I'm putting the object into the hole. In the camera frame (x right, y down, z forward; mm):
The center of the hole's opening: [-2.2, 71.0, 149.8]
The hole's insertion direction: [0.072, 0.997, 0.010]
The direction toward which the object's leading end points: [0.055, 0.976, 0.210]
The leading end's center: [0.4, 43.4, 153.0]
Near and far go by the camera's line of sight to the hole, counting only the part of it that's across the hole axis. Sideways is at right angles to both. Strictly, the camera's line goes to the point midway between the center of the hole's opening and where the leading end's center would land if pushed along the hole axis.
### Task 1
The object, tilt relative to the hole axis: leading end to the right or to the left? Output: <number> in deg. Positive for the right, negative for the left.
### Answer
-1
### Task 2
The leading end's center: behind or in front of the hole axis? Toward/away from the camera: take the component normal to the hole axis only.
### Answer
Behind
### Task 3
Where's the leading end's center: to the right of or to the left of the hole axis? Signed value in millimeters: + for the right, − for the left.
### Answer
4.8
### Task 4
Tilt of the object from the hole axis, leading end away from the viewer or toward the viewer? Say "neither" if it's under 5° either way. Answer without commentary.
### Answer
Away
